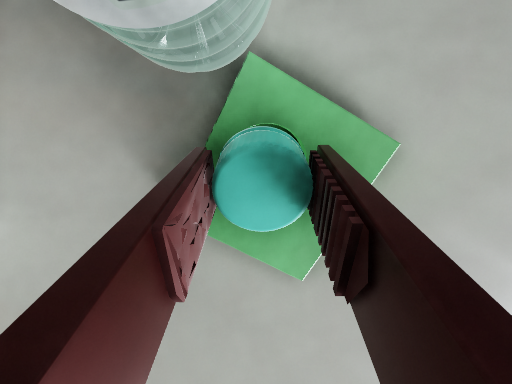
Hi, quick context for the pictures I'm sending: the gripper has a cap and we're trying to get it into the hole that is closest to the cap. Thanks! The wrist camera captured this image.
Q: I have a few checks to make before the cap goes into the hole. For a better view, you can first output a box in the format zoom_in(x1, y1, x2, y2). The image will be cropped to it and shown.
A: zoom_in(200, 80, 350, 230)
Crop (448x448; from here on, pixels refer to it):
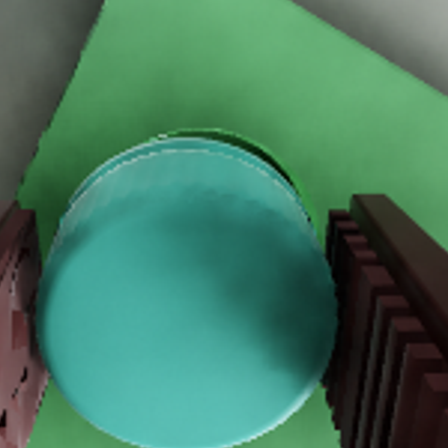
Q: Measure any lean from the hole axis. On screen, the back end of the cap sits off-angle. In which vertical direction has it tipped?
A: Down
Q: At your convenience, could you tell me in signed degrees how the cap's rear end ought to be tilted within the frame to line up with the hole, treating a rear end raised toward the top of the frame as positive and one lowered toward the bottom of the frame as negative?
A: +14°
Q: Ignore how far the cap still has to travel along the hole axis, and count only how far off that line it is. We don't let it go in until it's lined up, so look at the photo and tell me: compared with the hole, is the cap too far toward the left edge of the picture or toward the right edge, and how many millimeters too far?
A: Toward the left edge, 2.3 mm
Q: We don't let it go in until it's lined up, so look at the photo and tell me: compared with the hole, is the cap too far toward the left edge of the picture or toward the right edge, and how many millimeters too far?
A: Toward the left edge, 2.3 mm
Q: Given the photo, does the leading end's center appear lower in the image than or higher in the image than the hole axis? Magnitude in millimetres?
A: 0.2 mm lower
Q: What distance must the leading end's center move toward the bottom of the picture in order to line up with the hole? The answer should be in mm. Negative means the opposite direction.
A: -0.2
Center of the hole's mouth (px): [199, 255]
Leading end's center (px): [184, 271]
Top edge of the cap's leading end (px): [185, 137]
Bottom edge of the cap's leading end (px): [183, 380]
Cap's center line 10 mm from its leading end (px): [185, 307]
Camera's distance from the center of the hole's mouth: 9.4 cm
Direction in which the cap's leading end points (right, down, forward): [0.01, -0.50, 0.87]
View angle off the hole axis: 10°
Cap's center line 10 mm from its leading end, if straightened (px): [185, 287]
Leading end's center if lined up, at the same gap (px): [202, 269]
